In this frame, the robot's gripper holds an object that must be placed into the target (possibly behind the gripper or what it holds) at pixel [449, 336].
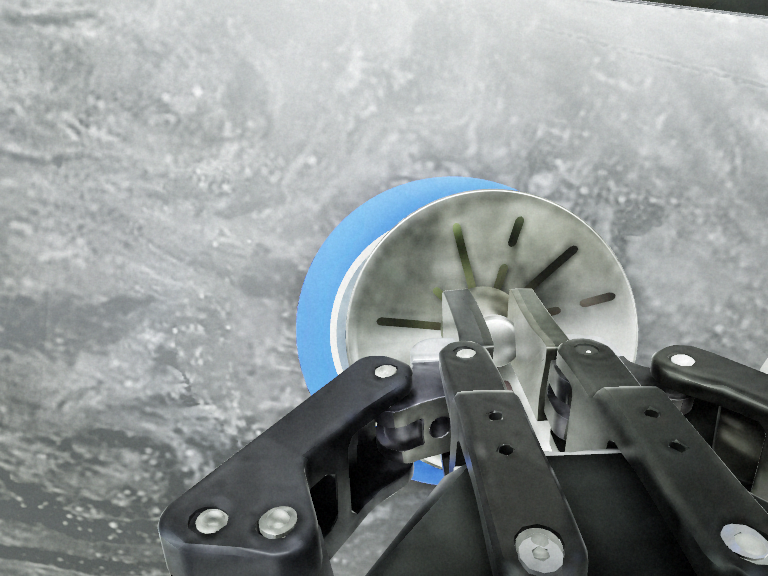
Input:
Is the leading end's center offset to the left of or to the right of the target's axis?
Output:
Right
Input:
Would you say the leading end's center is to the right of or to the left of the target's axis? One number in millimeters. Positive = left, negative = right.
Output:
-10.1
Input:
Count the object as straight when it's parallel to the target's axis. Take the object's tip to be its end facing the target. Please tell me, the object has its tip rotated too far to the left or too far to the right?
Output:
Too far to the left.
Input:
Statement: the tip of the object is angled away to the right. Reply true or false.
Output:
false
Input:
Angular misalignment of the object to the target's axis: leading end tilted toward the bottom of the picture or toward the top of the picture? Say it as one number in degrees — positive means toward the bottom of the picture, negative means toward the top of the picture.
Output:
+4
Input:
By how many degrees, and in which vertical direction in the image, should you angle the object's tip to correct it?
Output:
4° up
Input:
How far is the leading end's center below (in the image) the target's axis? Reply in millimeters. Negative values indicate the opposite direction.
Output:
-4.0
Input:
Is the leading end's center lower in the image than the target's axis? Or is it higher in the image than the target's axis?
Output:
Higher
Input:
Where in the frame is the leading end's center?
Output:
[481, 327]
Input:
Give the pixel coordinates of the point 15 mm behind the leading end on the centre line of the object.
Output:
[489, 334]
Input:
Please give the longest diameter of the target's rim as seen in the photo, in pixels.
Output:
232 px
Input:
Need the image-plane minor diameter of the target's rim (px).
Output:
225 px
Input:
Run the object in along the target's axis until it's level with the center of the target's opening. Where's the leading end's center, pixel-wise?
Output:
[480, 325]
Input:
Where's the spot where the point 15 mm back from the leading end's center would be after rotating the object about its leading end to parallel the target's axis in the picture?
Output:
[484, 337]
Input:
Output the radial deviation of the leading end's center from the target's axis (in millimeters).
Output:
10.8 mm
